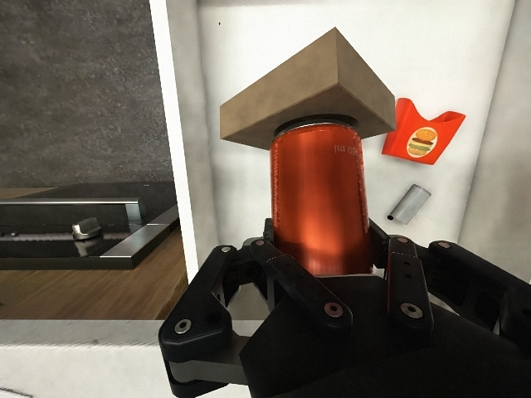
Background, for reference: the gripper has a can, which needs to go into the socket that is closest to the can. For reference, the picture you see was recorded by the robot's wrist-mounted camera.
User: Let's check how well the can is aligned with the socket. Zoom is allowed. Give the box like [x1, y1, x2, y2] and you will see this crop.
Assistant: [160, 0, 460, 300]
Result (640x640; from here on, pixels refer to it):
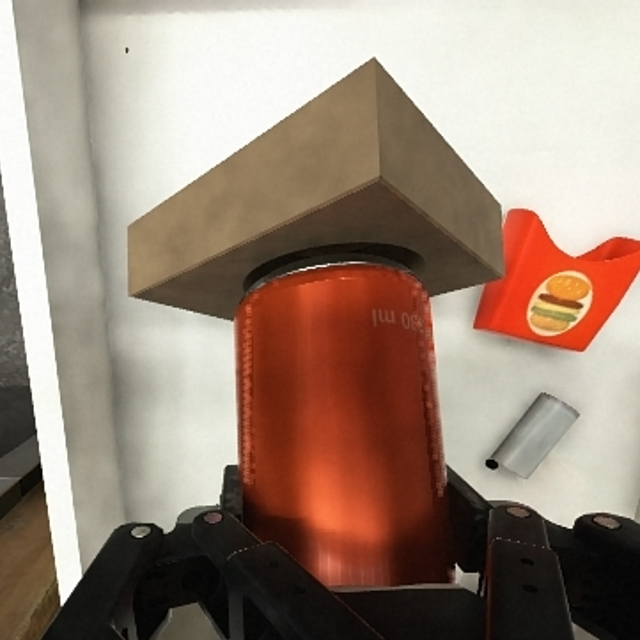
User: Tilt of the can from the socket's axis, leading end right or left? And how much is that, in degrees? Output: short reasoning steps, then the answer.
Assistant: Leading end at (325, 289)
50 mm back along its center line: (334, 429)
If it were straight, that would be at (331, 430)
The difference has a component of 3.3 px right
At about 2.99 px/mm, that's 3.3 / 2.99 = 1.1 mm
Its back end leans asin(1.1 / 50) = 1° that way, so its leading end points left
Final answer: 1° left
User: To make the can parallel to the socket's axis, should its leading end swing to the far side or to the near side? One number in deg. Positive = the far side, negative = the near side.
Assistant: -5
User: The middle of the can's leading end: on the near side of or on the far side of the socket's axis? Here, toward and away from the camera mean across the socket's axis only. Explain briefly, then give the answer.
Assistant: Leading end at (325, 289), socket at (330, 281)
Gap along the axis ≈ 6.9 mm
Pushed straight in, it lands at (324, 270)
Its miss has a component of 11.7 px to the near side
Scale that way ≈ 0.97 px/mm
Offset = 11.7 / 0.97 = 12.1 mm
Final answer: Near side
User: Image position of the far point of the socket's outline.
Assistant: (330, 307)
